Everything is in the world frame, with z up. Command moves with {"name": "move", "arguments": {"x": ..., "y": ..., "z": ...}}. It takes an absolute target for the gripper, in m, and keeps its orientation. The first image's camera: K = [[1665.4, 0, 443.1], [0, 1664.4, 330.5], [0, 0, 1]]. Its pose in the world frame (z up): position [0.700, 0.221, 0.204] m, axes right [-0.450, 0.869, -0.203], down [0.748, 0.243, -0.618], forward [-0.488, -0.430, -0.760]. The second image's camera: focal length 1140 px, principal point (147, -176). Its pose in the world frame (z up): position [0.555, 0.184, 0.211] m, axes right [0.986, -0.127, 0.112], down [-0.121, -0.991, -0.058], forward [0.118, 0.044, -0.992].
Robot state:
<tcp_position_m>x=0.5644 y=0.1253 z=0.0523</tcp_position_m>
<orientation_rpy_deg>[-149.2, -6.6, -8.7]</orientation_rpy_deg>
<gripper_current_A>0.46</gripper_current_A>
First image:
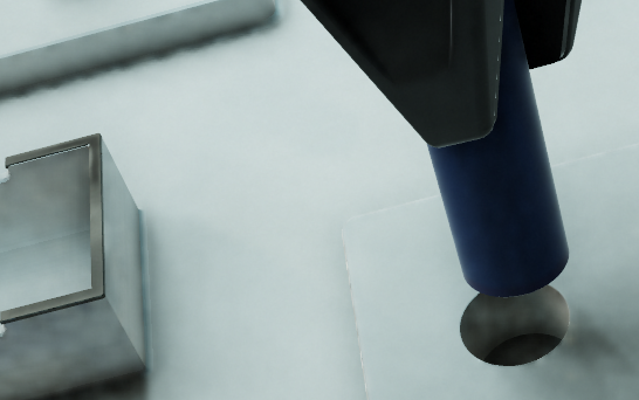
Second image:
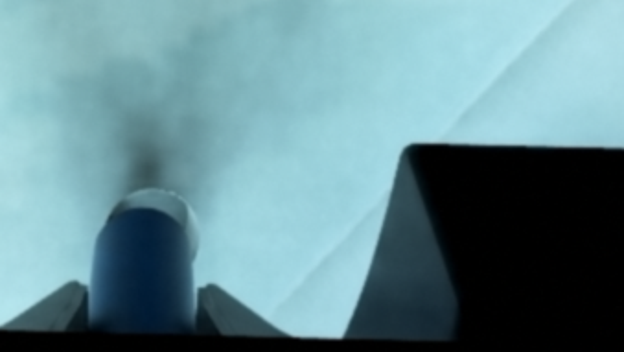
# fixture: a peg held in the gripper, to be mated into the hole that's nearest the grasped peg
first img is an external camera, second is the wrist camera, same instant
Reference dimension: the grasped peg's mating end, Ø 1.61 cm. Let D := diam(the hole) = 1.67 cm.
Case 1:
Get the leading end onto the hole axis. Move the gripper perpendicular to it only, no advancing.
{"name": "move", "arguments": {"x": 0.5670, "y": 0.1242, "z": 0.0523}}
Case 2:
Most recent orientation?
[-149.2, -6.6, -8.7]
